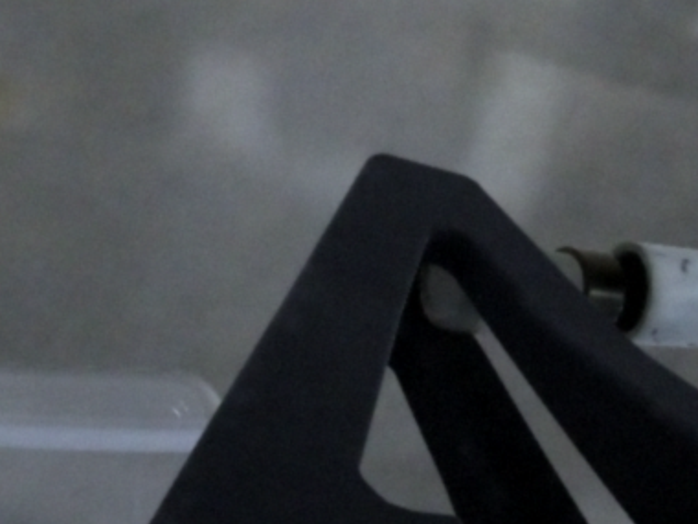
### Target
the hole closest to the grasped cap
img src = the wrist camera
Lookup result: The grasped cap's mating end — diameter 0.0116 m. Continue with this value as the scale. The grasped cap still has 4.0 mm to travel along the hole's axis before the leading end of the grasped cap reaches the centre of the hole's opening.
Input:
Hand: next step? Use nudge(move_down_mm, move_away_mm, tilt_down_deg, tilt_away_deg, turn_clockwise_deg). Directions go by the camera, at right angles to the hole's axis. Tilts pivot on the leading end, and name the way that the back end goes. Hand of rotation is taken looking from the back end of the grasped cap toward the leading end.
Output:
nudge(-0.4, 0.4, -1, 7, 0)
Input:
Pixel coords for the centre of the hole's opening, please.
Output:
[622, 291]
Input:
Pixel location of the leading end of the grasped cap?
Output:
[599, 291]
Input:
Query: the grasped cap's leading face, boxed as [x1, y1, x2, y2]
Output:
[574, 250, 626, 333]
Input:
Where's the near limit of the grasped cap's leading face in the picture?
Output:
[626, 294]
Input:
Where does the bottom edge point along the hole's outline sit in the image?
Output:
[617, 334]
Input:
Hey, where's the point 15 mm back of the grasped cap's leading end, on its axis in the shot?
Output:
[507, 283]
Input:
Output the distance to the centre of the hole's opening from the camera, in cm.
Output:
13.0 cm
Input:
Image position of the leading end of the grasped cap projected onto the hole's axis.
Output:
[598, 289]
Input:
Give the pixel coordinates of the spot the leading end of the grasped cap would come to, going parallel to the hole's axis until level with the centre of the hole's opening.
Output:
[623, 294]
